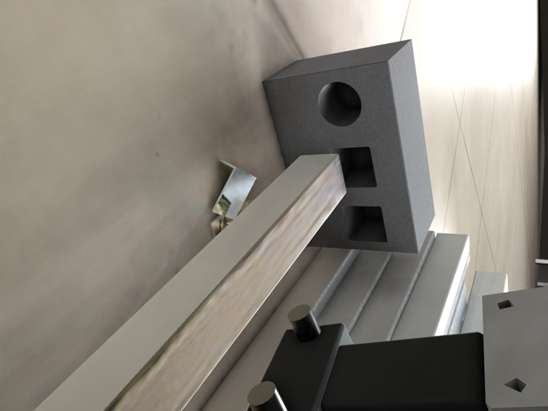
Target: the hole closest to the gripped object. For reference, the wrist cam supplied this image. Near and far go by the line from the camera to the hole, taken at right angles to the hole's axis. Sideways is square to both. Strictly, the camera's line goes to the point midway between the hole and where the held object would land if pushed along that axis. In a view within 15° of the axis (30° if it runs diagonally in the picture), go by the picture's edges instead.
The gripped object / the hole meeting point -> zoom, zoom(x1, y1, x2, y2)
zoom(240, 30, 470, 260)
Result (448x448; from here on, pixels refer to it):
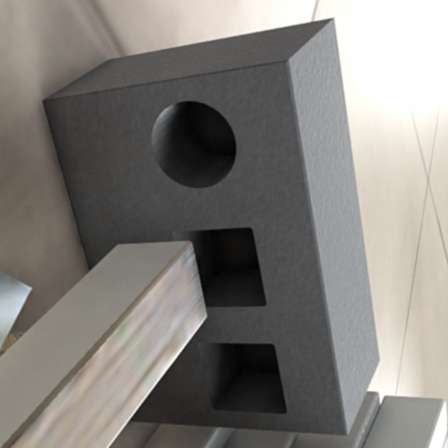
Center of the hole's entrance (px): (219, 269)
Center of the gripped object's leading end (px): (161, 281)
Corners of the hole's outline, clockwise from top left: (171, 232), (252, 226), (267, 306), (188, 307)
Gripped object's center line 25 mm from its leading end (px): (122, 324)
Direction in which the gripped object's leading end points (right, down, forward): [0.47, -0.48, 0.74]
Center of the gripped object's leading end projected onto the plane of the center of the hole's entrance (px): (199, 238)
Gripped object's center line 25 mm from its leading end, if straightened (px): (122, 325)
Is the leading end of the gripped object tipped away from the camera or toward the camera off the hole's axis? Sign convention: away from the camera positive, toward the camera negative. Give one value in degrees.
+1
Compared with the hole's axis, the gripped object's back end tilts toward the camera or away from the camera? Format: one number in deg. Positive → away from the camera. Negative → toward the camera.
-1
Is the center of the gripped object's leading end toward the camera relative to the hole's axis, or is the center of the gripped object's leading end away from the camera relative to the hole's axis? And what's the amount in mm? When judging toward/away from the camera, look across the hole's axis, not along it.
Toward, 4 mm
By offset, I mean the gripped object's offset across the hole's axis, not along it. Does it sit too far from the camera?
No.
